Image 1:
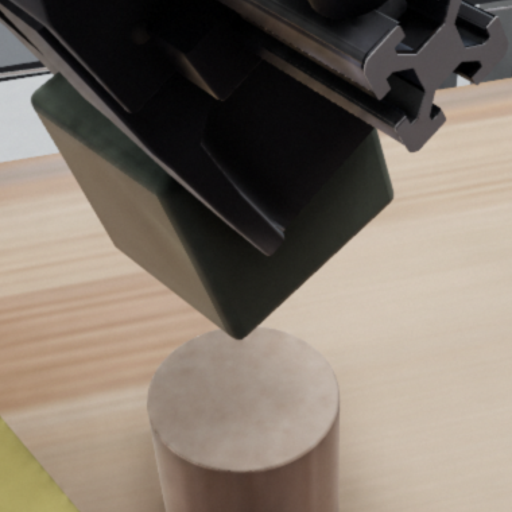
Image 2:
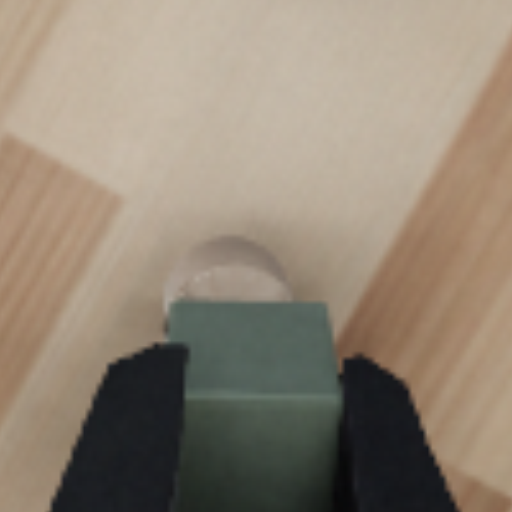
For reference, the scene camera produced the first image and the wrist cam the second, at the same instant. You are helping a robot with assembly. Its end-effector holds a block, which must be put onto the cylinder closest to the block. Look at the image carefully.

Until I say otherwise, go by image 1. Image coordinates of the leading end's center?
(251, 221)

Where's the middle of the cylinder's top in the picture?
(242, 393)

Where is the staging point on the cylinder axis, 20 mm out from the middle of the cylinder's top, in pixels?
(235, 296)

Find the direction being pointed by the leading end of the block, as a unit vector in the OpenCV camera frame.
[0.28, 0.59, 0.76]

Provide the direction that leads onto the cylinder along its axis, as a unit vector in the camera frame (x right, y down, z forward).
[0.05, 0.72, 0.69]

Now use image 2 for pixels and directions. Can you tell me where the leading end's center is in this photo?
(246, 369)

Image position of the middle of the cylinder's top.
(233, 334)

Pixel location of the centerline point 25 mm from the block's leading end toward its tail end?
(248, 465)

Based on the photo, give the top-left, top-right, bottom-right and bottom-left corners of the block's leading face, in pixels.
(169, 295), (329, 300), (317, 438), (166, 434)

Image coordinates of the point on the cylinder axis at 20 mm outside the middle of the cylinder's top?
(239, 365)

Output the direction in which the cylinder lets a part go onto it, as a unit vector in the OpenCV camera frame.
[-0.10, -0.13, 0.99]

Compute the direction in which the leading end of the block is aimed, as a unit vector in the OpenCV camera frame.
[-0.05, -0.40, 0.92]

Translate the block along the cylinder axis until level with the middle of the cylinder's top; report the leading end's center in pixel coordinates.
(235, 318)

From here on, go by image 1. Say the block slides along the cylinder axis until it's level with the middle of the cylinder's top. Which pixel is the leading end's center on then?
(260, 383)

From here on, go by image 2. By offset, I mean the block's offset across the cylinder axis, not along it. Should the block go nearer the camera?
No

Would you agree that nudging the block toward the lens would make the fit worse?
Yes

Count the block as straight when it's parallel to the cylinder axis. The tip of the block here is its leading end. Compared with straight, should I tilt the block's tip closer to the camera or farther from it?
Farther from the camera.

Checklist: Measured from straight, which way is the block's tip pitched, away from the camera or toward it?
The tip is pitched 15° toward the camera.
